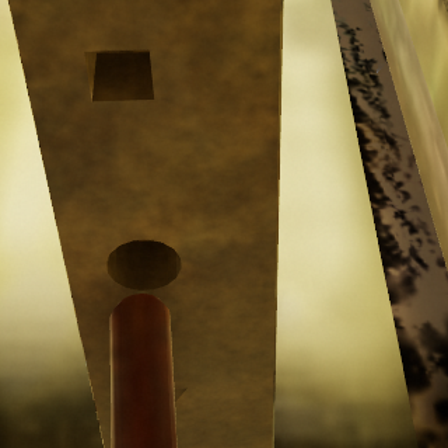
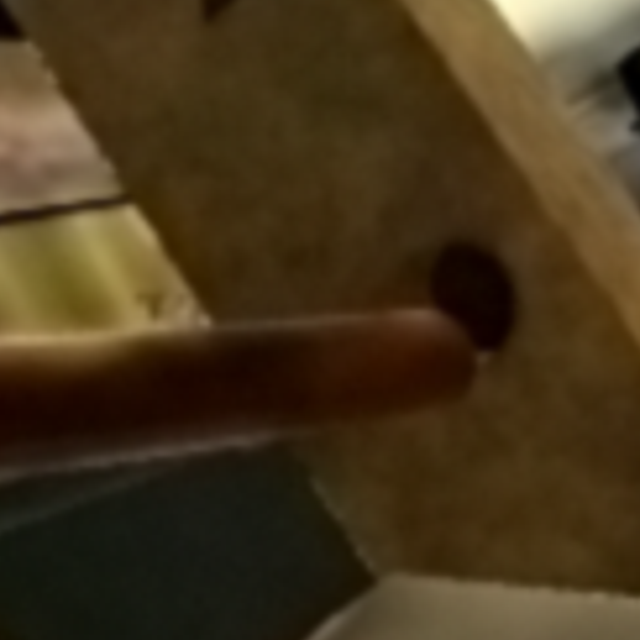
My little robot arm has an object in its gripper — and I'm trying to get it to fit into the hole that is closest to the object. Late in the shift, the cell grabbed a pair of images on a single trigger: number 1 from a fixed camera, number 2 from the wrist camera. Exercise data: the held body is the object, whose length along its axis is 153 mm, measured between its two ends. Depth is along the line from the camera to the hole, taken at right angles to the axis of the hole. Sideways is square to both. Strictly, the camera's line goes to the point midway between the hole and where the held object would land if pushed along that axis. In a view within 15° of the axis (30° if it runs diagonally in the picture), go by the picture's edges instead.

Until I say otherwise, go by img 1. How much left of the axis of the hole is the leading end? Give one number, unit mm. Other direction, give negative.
0.4

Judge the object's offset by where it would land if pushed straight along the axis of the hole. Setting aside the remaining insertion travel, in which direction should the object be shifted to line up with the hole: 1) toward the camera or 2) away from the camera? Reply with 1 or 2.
2

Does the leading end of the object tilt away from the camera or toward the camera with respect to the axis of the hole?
toward

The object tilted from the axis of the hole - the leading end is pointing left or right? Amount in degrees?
3° left

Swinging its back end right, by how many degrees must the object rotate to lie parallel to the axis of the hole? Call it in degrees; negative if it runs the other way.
-3

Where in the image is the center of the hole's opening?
(144,265)

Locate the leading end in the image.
(140,306)

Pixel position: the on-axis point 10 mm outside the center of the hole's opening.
(142,314)

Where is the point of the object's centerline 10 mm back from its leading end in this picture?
(141,365)

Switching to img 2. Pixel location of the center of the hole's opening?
(453,301)

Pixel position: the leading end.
(438,361)

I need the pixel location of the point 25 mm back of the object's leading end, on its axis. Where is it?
(305,380)

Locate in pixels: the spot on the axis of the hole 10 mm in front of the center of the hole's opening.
(417,314)

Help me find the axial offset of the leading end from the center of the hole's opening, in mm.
12.2

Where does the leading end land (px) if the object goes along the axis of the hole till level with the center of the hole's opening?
(481,343)

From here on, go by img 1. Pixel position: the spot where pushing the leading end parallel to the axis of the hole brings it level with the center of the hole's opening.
(142,246)

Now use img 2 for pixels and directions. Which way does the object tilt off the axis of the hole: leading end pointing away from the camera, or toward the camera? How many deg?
4° toward

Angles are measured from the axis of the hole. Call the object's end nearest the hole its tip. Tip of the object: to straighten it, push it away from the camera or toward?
Away
